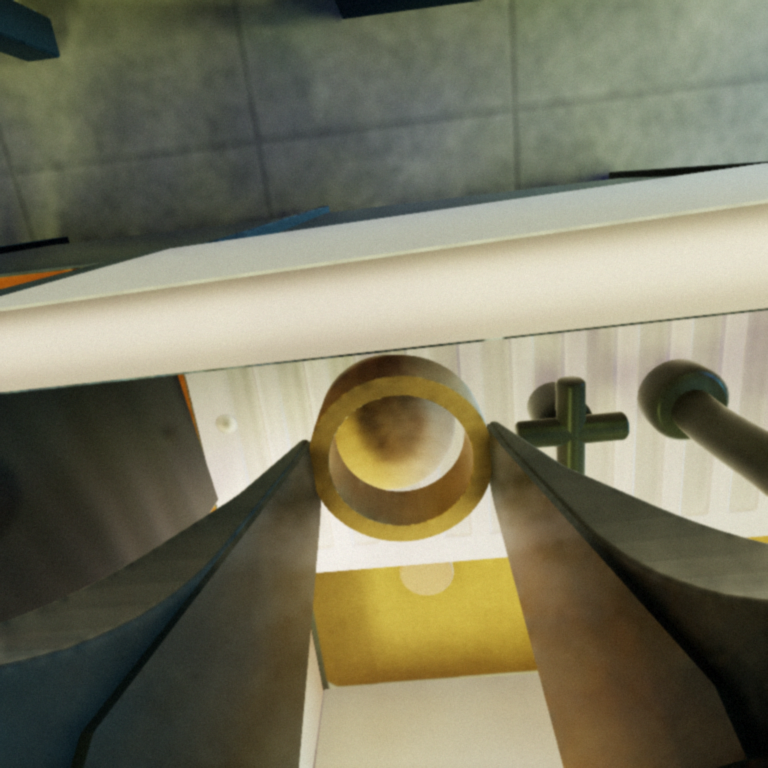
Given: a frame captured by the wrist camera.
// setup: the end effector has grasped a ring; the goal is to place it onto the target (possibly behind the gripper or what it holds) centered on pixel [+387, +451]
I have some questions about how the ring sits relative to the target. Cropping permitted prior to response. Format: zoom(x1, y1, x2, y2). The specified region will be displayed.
zoom(270, 320, 550, 600)
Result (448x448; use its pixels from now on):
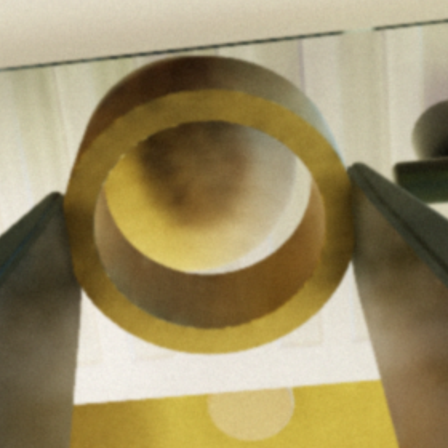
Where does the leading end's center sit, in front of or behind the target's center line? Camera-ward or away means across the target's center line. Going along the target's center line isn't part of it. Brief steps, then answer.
Leading end at [207, 183], target at [187, 210]
Gap along the axis ≈ 9.8 mm
Pushed straight on, it lands at [206, 158]
Its miss has a component of 51.9 px toward the viewer
Scale that way ≈ 5.47 px/mm
Offset = 51.9 / 5.47 = 9.5 mm
Answer: In front
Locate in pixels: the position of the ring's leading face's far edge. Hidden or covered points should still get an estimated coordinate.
[207, 298]
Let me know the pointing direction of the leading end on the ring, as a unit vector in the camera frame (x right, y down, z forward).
[0.01, -0.33, 0.94]
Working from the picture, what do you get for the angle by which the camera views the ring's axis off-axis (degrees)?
24 degrees
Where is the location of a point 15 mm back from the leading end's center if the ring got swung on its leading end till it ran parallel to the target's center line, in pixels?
[209, 228]
